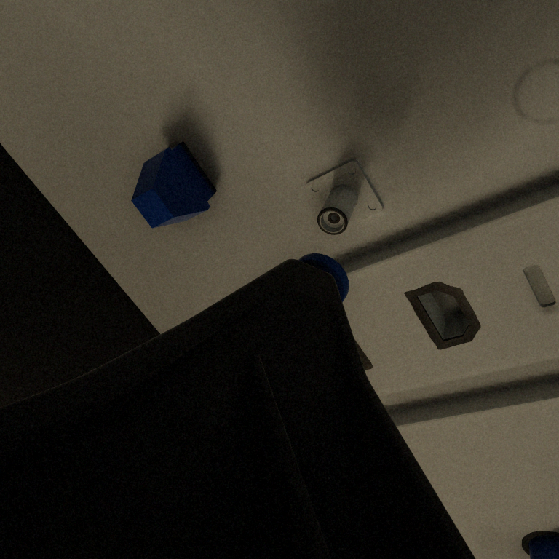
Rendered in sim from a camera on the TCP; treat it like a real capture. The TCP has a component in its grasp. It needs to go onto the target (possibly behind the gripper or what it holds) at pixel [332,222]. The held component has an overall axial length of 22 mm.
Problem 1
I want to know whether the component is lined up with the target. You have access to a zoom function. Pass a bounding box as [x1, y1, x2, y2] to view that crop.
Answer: [240, 210, 390, 360]
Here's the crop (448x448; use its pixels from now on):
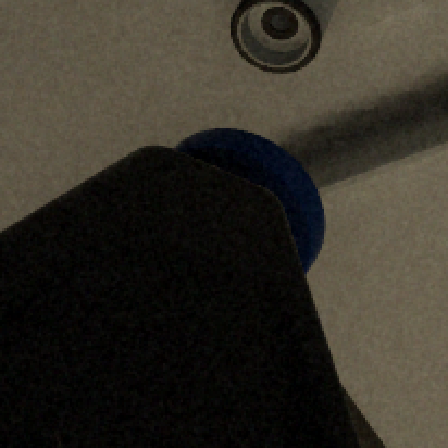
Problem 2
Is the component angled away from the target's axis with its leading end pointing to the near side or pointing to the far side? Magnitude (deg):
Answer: Far side, 3°
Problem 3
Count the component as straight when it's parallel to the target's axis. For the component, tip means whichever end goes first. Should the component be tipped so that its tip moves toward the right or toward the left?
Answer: Its tip should move toward the left.
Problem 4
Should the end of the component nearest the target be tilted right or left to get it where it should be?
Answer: left
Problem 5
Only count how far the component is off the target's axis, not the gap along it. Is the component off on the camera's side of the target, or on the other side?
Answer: the other side
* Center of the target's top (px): (274, 35)
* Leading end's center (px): (240, 208)
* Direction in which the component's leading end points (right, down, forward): [0.43, -0.45, 0.78]
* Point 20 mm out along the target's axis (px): (218, 154)
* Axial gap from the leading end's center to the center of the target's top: 21.9 mm
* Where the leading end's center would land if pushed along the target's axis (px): (298, 73)
